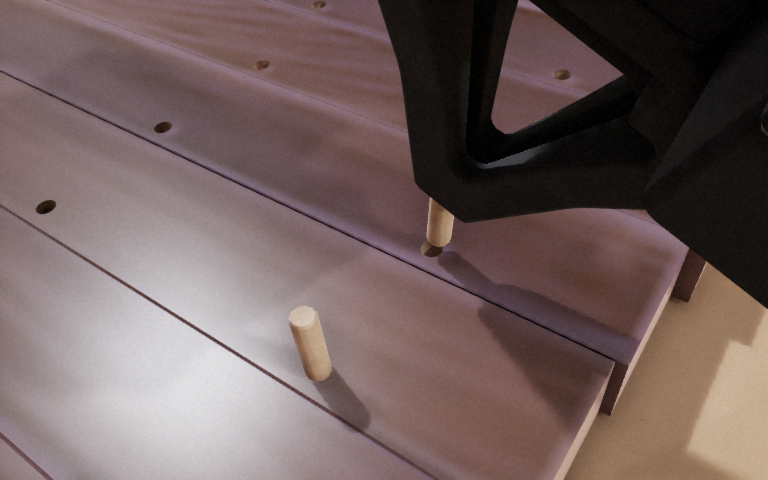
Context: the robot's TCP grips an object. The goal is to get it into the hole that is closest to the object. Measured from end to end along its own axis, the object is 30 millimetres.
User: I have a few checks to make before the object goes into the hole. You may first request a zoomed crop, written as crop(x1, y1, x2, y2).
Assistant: crop(390, 200, 490, 300)
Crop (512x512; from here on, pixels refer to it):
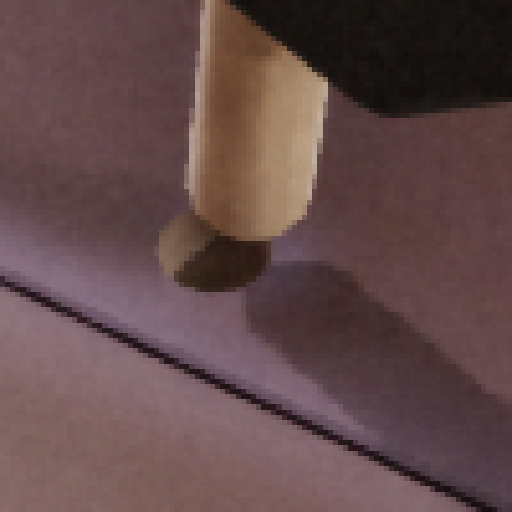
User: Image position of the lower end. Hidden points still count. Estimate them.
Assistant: [248, 199]
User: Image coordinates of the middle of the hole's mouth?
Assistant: [214, 248]
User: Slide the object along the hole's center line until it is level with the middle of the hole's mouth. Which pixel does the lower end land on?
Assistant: [250, 258]
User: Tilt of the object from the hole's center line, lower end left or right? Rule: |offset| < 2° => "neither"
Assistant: left
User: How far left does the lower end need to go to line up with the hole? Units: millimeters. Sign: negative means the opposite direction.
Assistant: 2
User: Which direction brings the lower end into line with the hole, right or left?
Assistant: left
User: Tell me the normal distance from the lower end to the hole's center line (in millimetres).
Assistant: 2
